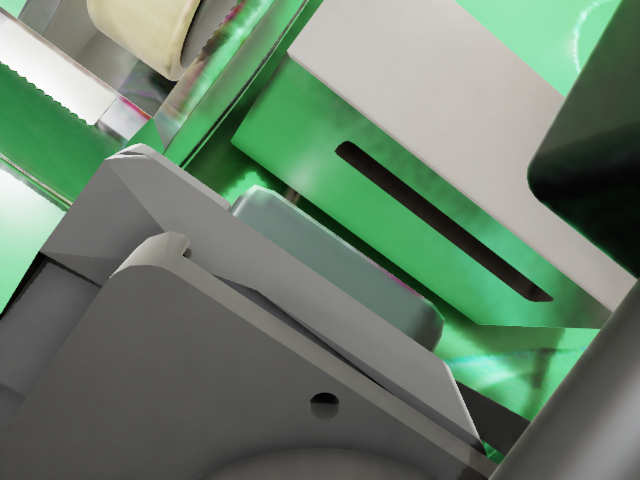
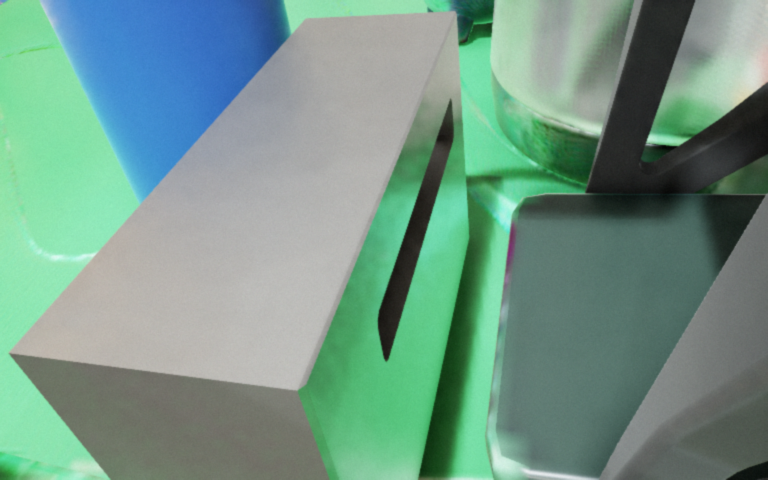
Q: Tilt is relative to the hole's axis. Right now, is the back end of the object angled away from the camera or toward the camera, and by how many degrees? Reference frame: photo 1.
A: Toward the camera, 2 degrees
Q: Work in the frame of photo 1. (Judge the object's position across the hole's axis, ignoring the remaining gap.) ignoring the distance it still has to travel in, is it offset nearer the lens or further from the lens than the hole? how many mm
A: further from the lens, 9.5 mm
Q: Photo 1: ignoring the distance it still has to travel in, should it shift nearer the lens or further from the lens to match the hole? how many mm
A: nearer the lens, 9.5 mm
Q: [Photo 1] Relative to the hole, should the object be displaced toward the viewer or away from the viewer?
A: Toward the viewer
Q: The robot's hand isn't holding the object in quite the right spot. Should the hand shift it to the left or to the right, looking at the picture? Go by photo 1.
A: It should shift it to the right.
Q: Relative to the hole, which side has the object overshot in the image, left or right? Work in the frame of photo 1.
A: Left
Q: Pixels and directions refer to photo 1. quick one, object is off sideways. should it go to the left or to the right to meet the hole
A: to the right
